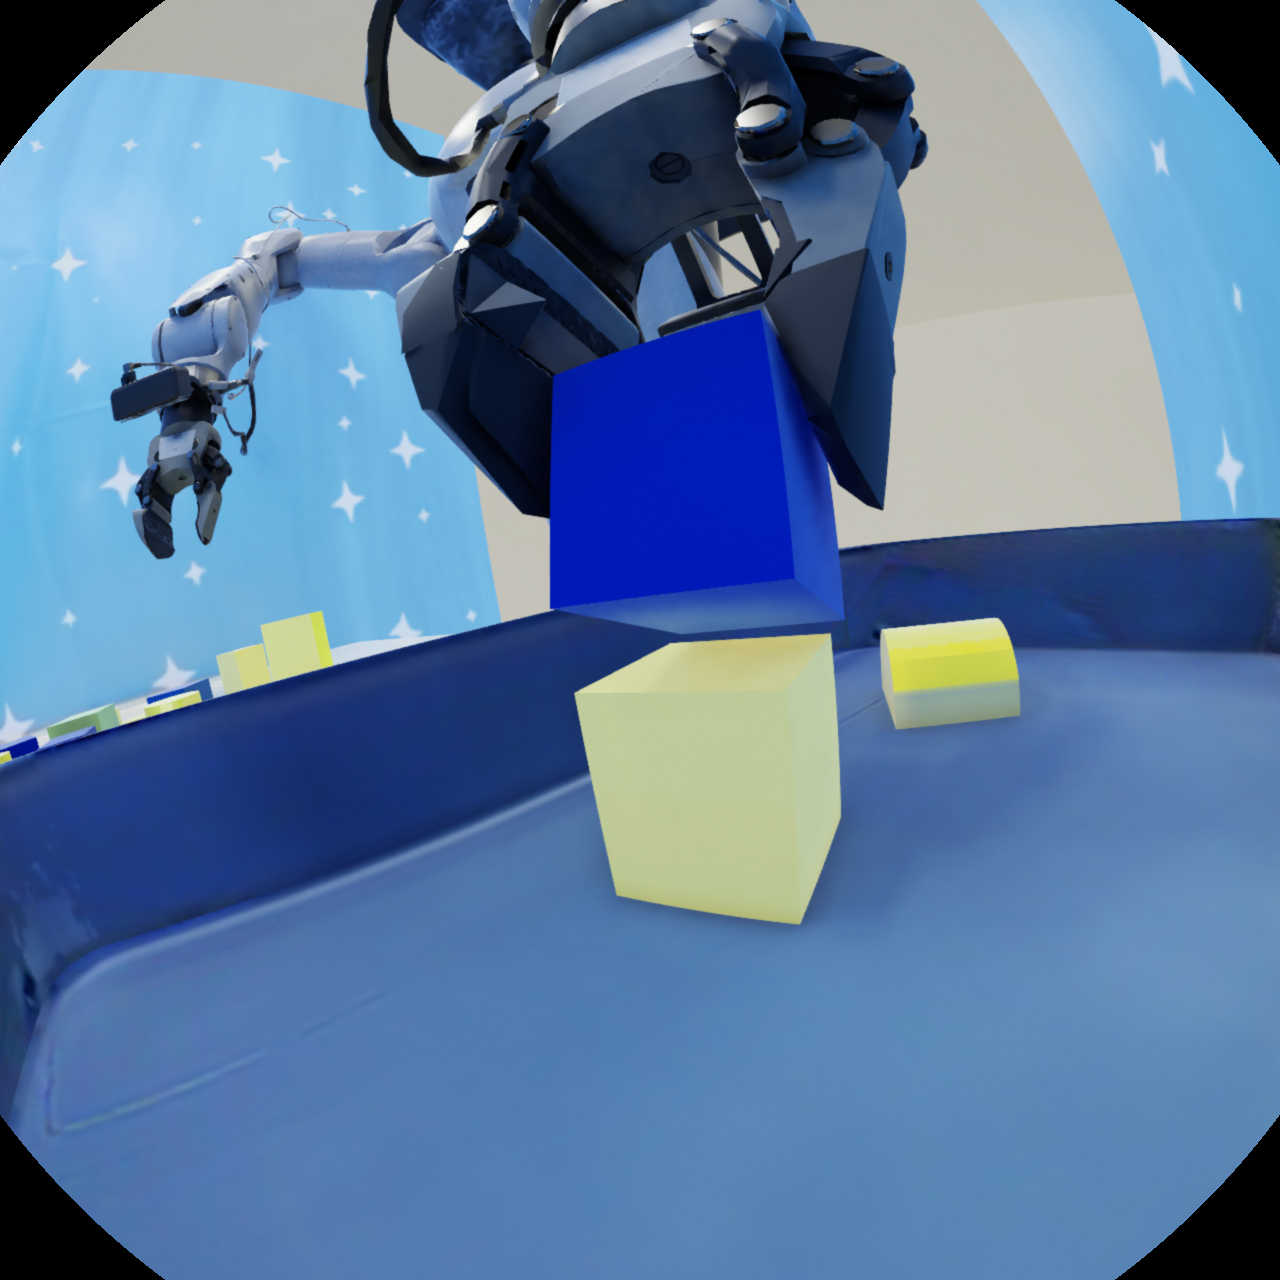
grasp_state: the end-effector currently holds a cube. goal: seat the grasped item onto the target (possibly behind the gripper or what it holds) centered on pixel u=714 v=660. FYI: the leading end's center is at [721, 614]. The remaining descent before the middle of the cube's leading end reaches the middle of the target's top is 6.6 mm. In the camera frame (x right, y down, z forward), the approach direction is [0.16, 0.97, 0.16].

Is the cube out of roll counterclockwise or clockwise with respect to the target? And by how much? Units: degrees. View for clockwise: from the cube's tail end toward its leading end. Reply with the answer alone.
counterclockwise, 2 degrees
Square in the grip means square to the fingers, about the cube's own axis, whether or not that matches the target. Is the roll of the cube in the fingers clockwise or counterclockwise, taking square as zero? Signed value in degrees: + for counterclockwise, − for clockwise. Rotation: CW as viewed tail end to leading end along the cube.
1
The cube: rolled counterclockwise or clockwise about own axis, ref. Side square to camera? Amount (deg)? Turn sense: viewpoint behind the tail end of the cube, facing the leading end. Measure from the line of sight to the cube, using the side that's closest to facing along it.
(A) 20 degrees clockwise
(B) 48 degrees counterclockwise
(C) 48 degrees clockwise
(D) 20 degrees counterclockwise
A
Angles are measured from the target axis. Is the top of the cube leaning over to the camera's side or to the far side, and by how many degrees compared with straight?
To the far side, 16 degrees.
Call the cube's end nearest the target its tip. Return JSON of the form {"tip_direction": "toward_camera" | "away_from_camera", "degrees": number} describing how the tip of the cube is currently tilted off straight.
{"tip_direction": "toward_camera", "degrees": 16}
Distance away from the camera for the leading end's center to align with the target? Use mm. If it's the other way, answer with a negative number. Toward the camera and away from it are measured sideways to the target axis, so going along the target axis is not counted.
4
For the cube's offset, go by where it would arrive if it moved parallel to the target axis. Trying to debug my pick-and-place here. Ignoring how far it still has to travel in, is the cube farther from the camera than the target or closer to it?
Closer
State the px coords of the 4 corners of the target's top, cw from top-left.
[571, 693], [670, 643], [832, 632], [786, 688]
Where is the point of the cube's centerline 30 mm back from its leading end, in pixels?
[706, 405]
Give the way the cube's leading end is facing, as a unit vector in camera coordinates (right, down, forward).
[0.03, 0.99, -0.10]
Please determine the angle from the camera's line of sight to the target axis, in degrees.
78 degrees
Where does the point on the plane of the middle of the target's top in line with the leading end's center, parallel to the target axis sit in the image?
[728, 664]
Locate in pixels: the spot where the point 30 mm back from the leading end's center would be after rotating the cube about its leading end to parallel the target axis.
[682, 385]
